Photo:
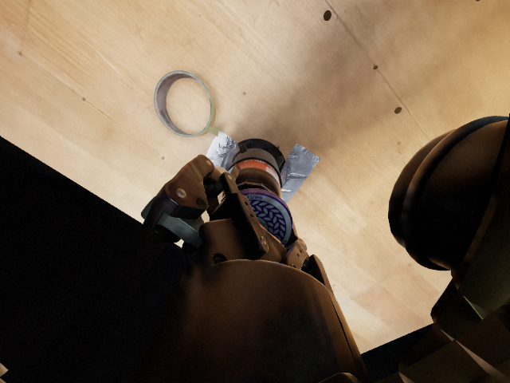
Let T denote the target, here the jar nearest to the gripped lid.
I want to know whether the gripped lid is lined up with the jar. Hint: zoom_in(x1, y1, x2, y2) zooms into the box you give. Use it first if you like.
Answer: zoom_in(170, 140, 310, 280)
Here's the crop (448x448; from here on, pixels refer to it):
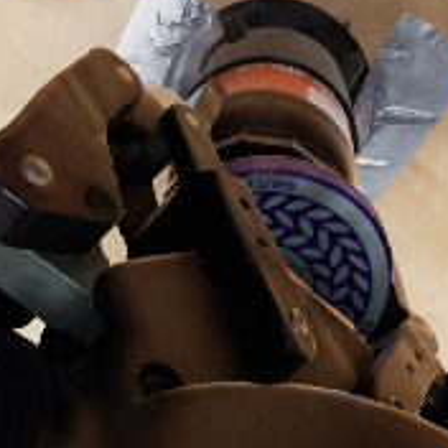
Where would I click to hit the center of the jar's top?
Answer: (255, 229)
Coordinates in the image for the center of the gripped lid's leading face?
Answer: (266, 271)
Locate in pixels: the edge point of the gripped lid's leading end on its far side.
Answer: (256, 369)
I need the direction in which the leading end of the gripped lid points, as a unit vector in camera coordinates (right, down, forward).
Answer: [-0.03, -0.36, 0.93]
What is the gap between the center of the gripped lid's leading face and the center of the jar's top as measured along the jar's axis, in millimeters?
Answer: 25.7
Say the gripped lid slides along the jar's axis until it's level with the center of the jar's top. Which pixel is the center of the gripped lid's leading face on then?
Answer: (270, 223)
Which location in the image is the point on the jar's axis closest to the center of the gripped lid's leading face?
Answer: (249, 278)
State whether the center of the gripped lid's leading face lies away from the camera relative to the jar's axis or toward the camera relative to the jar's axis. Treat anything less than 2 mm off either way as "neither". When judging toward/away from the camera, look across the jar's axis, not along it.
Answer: toward
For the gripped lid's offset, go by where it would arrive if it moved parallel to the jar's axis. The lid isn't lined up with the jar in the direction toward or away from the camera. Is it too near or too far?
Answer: Too near
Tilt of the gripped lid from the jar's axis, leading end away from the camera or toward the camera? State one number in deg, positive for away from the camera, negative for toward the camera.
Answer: 3
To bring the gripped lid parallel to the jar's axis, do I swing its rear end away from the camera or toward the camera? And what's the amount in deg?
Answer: 3° away
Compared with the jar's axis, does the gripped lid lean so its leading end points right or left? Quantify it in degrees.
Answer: 4° left
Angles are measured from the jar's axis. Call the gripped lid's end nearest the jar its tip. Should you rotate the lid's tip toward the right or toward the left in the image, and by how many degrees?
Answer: Toward the right, 4°
